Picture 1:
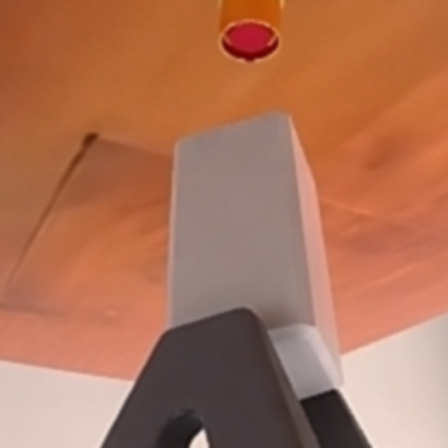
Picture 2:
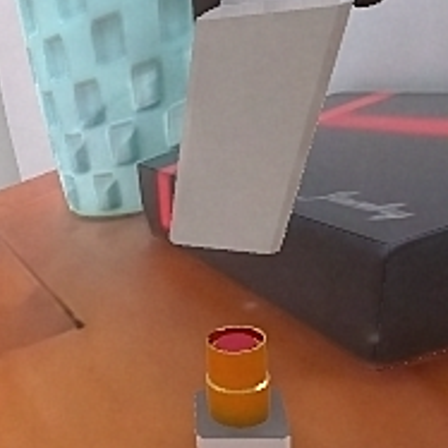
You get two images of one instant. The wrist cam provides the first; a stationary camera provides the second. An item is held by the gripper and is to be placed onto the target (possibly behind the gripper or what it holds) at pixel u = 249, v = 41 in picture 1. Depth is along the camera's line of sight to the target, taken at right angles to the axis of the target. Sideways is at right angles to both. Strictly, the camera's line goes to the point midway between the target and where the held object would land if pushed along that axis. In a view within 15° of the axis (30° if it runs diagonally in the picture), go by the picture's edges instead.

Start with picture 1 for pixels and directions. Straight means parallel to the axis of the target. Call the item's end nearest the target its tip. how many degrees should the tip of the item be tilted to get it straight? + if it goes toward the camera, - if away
+15°
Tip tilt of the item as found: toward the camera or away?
As found, the tip is tilted 15° away from the camera.
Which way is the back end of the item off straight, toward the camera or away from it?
Toward the camera, by 15°.
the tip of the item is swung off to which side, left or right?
left
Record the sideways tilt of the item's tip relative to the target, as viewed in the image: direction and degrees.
Left, 3°
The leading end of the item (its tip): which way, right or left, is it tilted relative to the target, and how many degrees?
Left, 3°
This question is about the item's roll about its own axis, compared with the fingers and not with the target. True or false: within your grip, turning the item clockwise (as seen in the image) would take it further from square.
True
